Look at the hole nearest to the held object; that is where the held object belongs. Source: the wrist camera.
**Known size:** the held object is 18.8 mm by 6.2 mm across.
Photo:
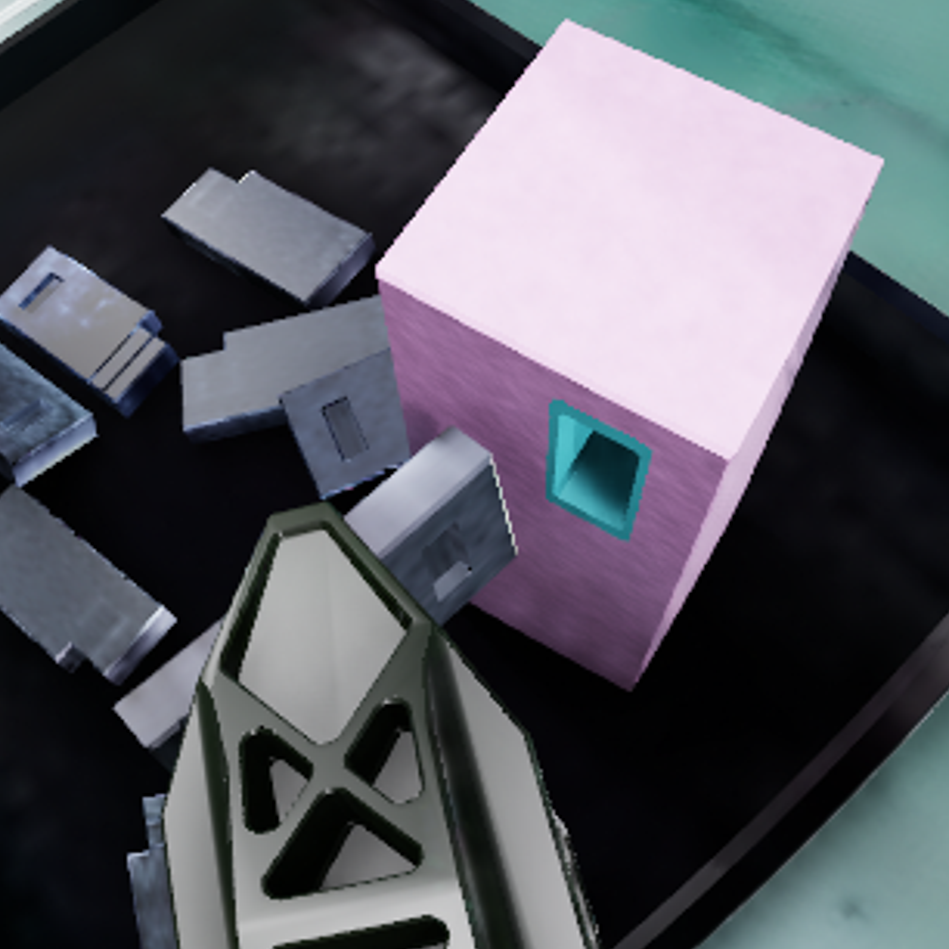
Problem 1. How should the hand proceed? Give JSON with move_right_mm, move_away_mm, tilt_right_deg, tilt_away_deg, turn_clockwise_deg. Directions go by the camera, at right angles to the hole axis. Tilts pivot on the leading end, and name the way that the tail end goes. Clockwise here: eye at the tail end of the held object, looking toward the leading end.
{"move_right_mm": 8.0, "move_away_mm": -9.2, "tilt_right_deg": 14, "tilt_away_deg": 1, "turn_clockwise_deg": 14}
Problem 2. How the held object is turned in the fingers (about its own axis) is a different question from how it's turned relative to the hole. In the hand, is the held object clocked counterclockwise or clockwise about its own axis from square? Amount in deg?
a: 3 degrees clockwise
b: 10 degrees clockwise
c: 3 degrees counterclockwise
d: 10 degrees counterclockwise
c
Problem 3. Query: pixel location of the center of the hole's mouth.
(593, 476)
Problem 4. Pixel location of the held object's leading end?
(486, 492)
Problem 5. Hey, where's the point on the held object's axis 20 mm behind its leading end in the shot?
(338, 622)
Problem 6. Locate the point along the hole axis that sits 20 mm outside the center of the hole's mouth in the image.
(481, 652)
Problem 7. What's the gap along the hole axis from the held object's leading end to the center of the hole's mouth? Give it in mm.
4.1 mm
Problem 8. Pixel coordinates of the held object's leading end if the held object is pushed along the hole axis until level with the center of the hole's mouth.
(507, 460)
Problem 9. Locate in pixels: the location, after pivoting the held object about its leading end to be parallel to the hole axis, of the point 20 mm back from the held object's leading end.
(376, 654)
